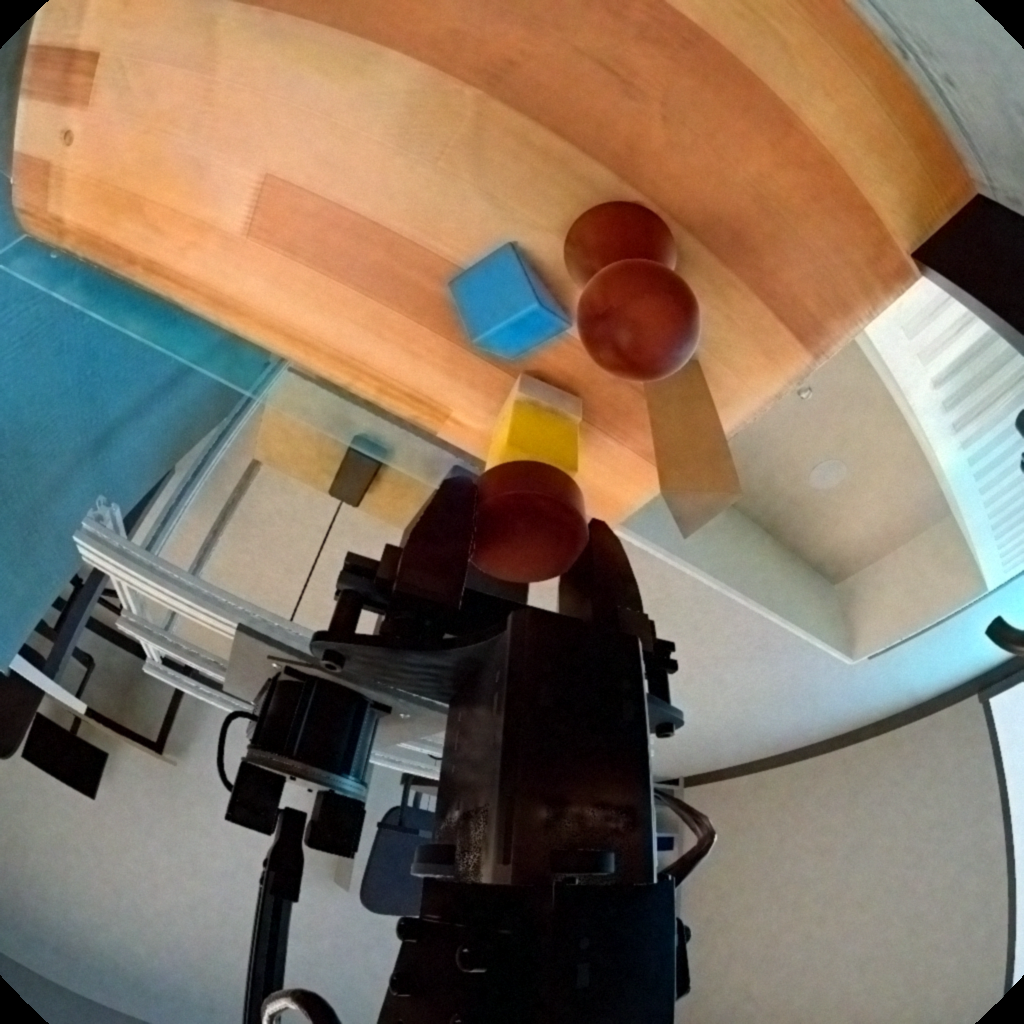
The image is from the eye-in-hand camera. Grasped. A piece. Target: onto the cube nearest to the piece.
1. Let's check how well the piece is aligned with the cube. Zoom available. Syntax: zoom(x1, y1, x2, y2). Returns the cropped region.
zoom(400, 370, 600, 570)
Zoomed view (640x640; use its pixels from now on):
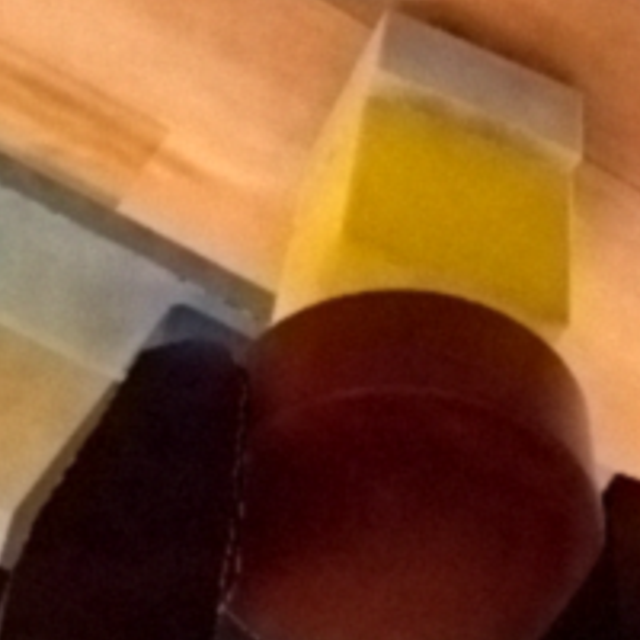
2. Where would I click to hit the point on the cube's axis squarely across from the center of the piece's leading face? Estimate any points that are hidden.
(394, 470)
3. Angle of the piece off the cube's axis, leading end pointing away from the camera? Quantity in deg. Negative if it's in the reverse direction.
+8
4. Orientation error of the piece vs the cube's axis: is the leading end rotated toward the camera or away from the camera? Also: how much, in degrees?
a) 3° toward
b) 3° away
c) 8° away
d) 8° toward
c
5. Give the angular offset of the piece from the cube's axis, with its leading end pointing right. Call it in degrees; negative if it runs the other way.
-3
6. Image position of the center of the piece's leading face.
(400, 442)
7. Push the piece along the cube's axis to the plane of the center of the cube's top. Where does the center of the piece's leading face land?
(413, 335)
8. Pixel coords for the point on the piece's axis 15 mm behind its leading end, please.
(397, 540)
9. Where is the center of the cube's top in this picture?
(407, 364)
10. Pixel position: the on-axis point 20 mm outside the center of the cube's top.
(391, 497)
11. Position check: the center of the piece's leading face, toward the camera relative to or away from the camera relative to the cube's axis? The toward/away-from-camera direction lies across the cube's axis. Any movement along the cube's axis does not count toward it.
toward
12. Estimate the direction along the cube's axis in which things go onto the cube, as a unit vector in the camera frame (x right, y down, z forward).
[0.11, -0.75, 0.65]
